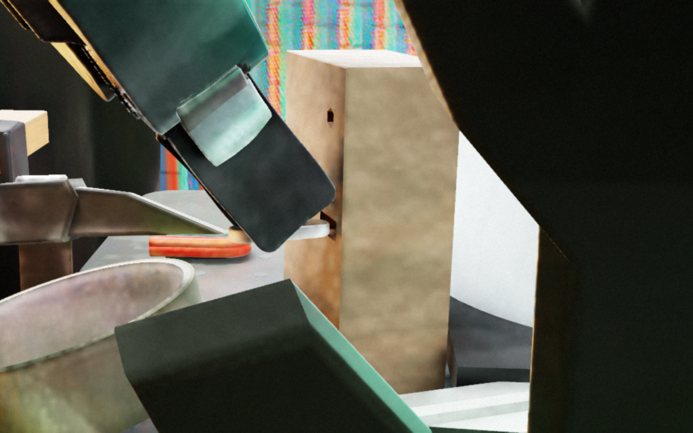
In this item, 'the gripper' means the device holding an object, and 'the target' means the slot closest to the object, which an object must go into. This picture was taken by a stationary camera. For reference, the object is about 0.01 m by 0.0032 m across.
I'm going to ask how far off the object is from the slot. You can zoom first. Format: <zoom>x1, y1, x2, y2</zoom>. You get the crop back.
<zoom>210, 130, 390, 310</zoom>
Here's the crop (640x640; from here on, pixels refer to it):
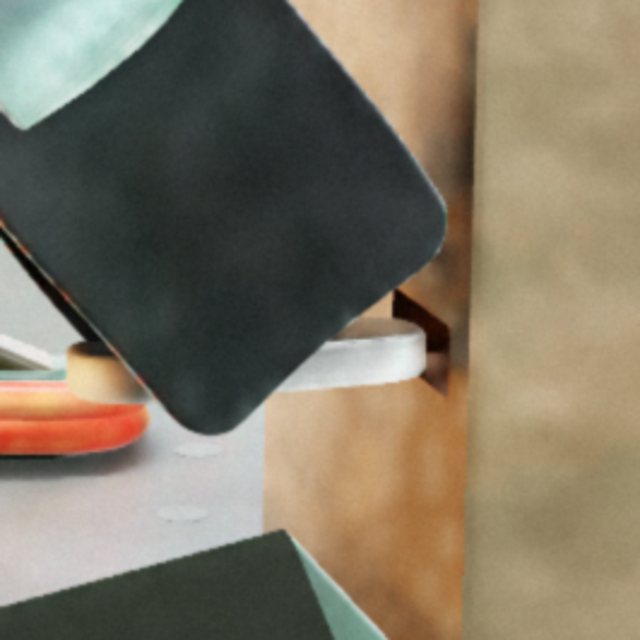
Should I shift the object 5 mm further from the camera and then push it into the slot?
Not yet. Turn the object 7° clockwise, as seen from its back end. Then make that move, and guide it straight in.
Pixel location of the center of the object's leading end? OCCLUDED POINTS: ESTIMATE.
[417, 345]
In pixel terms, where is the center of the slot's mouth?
[419, 341]
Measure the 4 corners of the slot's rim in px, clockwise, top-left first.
[392, 285], [449, 327], [448, 399], [391, 354]
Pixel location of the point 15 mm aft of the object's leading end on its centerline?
[203, 363]
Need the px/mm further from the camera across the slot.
4.7
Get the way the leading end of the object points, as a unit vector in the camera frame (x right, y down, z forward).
[0.94, -0.08, 0.34]
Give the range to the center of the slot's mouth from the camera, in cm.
23.0 cm
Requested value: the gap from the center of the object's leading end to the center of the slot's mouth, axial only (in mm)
2
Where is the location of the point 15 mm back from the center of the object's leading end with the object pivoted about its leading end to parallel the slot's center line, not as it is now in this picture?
[203, 360]
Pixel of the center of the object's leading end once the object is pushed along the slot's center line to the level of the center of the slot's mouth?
[444, 343]
